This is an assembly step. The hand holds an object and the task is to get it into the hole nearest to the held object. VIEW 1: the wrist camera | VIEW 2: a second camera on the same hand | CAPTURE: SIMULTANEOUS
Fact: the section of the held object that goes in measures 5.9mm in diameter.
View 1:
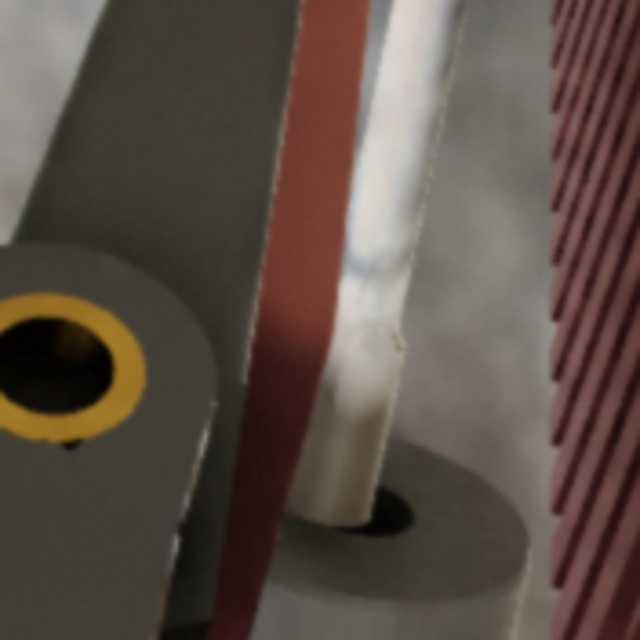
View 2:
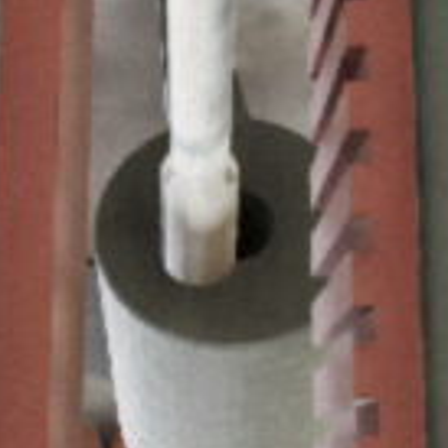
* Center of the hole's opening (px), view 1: x=357, y=506
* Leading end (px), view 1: x=322, y=507
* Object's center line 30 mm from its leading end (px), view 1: x=422, y=41
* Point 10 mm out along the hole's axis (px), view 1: x=386, y=362
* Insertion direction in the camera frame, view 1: [-0.19, 0.97, 0.13]
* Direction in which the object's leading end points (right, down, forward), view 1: [-0.21, 0.98, 0.00]
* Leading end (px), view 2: x=199, y=257
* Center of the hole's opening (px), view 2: x=229, y=223
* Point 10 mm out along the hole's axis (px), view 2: x=229, y=157
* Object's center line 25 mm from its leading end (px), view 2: x=201, y=39
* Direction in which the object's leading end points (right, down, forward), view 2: [0.00, 0.72, 0.70]
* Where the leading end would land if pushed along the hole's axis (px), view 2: x=199, y=267
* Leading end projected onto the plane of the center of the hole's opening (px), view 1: x=318, y=531
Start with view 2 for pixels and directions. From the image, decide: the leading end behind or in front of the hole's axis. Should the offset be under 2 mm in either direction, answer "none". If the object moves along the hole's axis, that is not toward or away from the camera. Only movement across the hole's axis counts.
In front
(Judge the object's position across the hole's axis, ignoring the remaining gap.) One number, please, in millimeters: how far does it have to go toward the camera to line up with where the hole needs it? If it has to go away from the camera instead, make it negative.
-4.3 mm
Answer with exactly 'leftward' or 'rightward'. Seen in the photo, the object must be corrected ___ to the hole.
rightward
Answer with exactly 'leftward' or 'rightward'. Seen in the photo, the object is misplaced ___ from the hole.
leftward
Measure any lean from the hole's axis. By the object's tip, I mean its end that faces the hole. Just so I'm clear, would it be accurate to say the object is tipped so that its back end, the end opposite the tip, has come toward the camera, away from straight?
No
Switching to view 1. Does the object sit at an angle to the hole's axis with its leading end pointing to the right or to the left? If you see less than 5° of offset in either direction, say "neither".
neither
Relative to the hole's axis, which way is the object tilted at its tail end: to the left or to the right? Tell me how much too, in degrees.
Right, 1°
